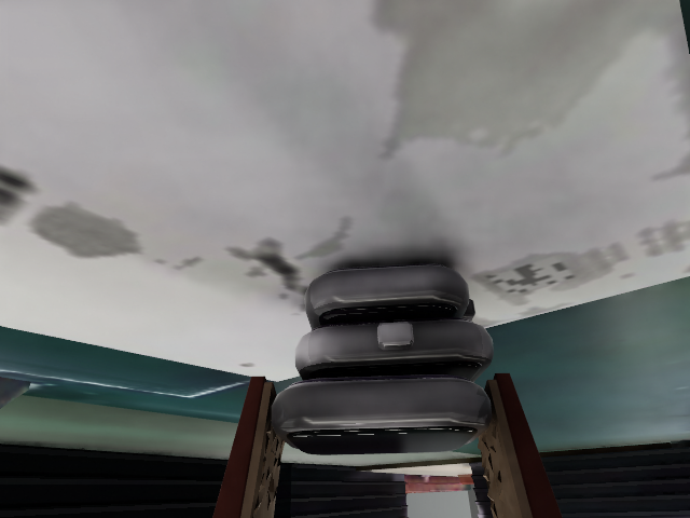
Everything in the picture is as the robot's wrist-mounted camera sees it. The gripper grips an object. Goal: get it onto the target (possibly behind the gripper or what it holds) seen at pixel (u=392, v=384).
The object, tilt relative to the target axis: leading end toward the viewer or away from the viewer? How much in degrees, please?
2° away
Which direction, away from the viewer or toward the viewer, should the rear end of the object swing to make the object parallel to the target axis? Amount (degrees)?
2° away
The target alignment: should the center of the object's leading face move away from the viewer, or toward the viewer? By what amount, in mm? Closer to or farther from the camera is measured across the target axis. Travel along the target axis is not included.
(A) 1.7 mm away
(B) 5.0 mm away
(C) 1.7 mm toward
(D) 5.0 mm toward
B
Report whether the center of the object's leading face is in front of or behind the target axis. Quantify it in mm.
5.0 mm in front
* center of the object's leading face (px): (378, 388)
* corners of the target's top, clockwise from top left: (304, 372), (489, 363), (461, 393), (319, 400)
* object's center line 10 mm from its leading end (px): (380, 428)
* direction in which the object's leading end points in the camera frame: [-0.02, -0.87, 0.49]
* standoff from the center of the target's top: 1.8 mm
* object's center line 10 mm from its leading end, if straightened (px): (380, 428)
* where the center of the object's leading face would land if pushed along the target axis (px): (377, 381)
